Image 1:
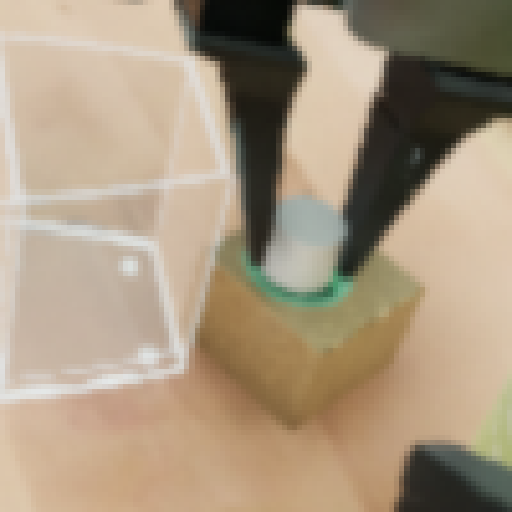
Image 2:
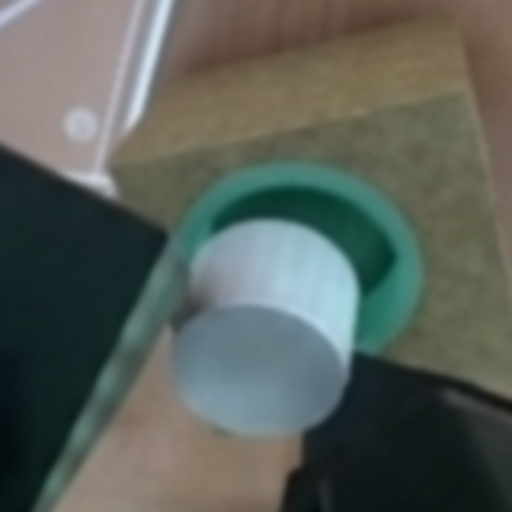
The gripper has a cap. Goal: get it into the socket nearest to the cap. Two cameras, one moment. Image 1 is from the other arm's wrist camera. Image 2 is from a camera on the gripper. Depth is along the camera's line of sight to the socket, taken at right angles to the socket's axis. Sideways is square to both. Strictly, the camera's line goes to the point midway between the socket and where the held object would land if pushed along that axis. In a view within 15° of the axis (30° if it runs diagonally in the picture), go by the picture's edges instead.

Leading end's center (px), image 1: [294, 265]
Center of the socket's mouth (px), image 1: [298, 265]
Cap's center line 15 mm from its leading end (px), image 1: [308, 228]
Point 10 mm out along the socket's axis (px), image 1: [306, 241]
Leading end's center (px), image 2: [273, 290]
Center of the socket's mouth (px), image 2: [295, 275]
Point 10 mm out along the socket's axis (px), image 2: [287, 316]
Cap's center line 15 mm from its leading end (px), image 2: [258, 359]
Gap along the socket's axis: 2 mm
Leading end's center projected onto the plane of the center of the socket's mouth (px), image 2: [275, 281]
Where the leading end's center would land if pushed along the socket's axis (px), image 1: [292, 270]

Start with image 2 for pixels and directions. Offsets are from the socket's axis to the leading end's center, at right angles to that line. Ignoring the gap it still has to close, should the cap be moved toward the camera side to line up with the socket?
Yes

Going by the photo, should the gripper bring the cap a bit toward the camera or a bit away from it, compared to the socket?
A bit toward the camera, 2 mm.

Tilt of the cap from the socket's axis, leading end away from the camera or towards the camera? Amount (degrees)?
Towards, 1°

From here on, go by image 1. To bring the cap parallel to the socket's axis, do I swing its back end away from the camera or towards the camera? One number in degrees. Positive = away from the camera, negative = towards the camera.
0

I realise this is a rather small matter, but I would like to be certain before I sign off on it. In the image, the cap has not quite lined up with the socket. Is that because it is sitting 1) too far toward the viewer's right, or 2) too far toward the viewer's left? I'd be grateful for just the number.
2
